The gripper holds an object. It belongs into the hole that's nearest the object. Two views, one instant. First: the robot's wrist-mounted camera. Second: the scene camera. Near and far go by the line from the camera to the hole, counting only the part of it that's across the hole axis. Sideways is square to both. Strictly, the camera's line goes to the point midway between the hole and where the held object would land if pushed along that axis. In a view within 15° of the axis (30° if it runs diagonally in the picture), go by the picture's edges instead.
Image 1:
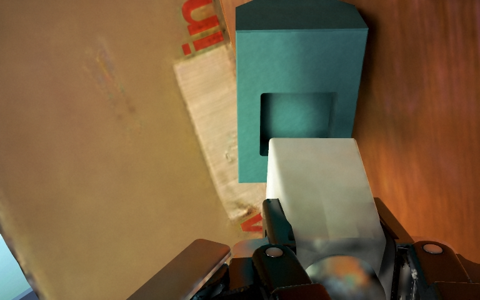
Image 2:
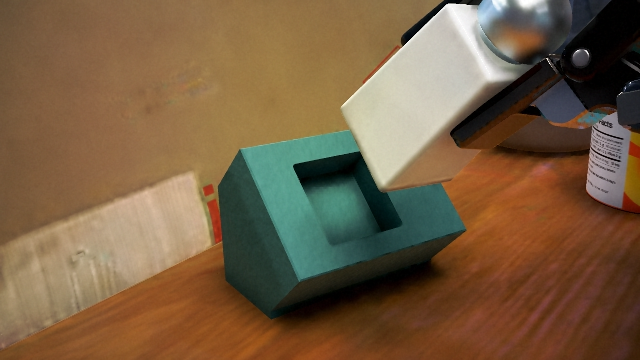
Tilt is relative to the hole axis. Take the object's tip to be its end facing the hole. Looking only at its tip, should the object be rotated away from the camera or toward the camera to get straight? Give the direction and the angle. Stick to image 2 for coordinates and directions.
Away from the camera, 4°
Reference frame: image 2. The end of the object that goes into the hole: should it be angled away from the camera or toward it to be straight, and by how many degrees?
Away from the camera, 4°
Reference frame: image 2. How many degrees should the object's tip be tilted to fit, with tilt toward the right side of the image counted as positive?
3°
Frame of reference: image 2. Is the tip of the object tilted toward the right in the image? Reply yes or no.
no
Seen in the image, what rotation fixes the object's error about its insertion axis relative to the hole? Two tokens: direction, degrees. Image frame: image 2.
anticlockwise 2
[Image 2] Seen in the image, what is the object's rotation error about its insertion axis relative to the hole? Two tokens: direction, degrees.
clockwise 2
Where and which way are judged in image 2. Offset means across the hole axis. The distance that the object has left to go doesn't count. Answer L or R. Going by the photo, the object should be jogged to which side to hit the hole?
L
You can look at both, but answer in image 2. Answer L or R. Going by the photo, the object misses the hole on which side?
R
